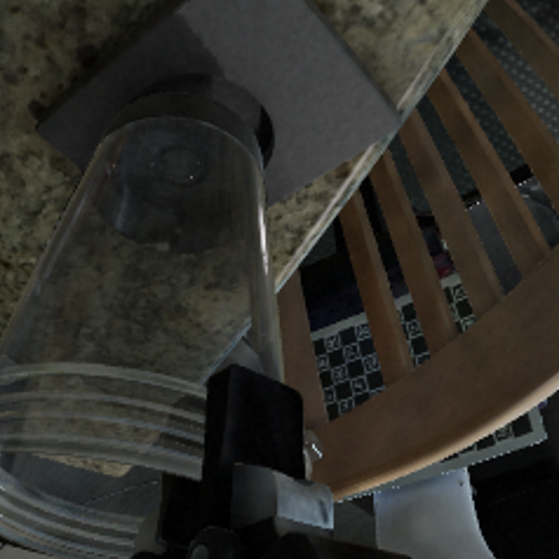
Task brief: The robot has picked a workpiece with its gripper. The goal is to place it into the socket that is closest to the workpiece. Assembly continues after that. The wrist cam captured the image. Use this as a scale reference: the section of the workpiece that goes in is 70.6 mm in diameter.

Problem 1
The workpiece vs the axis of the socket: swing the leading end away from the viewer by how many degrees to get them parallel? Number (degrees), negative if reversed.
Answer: 1

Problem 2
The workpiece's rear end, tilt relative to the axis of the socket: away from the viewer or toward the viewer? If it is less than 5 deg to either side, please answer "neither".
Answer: neither

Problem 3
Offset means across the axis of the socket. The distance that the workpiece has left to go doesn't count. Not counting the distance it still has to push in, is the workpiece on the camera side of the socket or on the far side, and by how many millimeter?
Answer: On the camera side, 6 mm.

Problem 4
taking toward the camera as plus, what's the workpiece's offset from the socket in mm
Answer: +6 mm

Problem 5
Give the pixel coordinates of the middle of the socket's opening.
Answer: (196, 141)

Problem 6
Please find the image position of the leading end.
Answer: (181, 157)

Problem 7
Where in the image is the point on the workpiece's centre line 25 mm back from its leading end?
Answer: (174, 195)

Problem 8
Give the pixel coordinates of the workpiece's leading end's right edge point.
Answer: (259, 168)

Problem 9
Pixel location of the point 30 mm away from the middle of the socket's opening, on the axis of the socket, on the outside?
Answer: (191, 182)

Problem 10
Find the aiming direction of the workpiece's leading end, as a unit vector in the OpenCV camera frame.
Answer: [0.11, -0.65, 0.75]

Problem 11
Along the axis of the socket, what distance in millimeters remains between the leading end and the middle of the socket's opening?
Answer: 21 mm

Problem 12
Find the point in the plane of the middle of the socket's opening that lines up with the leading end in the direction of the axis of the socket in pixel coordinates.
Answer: (184, 129)
